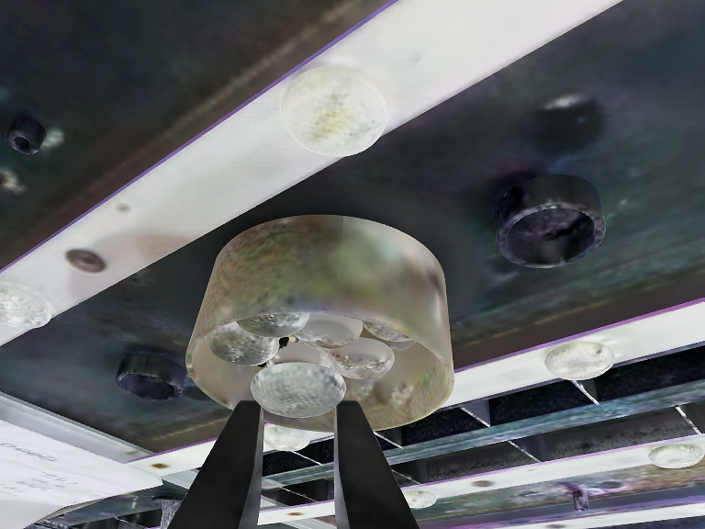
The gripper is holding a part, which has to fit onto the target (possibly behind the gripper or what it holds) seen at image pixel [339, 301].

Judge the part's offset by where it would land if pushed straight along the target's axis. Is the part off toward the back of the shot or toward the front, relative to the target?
Toward the front

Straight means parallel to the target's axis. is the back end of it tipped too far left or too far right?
right

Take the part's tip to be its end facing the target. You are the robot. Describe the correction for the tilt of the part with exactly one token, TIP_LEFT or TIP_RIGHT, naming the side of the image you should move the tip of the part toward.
TIP_RIGHT

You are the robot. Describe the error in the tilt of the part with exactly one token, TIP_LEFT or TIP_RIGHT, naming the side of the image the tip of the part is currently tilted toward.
TIP_LEFT

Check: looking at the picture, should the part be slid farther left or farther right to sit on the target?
Farther right

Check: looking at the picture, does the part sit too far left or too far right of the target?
Too far left
